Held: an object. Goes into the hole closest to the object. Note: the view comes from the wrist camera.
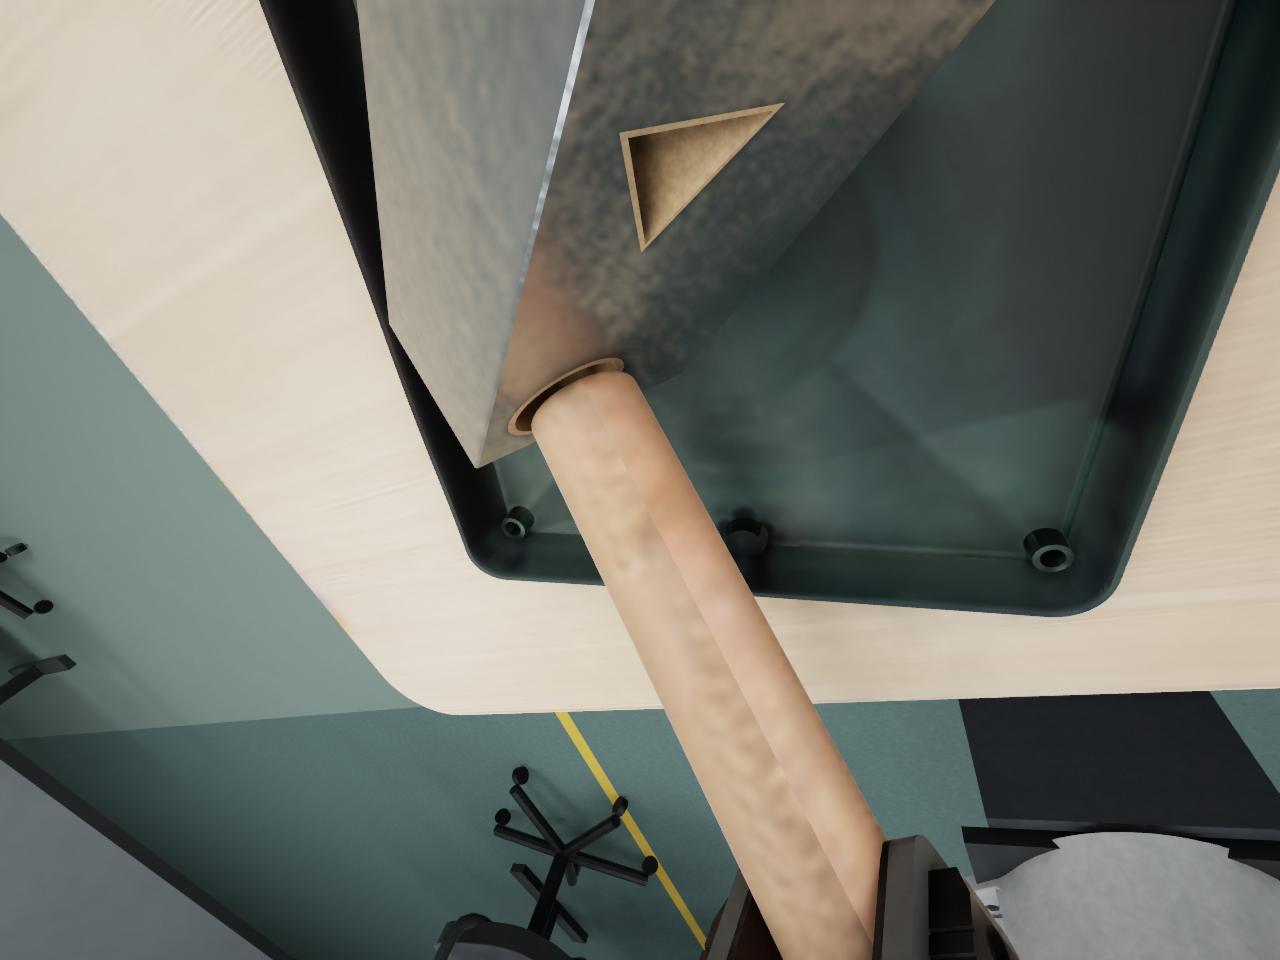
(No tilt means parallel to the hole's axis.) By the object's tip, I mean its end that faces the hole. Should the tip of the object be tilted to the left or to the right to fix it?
The tip should be tilted to the left.
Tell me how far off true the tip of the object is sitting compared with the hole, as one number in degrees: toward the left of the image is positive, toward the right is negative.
-5°
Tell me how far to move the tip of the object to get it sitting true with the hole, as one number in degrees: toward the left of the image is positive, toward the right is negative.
5°
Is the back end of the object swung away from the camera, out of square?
No
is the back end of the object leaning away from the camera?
no
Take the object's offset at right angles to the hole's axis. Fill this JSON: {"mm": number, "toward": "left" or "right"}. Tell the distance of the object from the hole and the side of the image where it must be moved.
{"mm": 2.5, "toward": "left"}
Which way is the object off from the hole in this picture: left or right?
right
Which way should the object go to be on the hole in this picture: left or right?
left
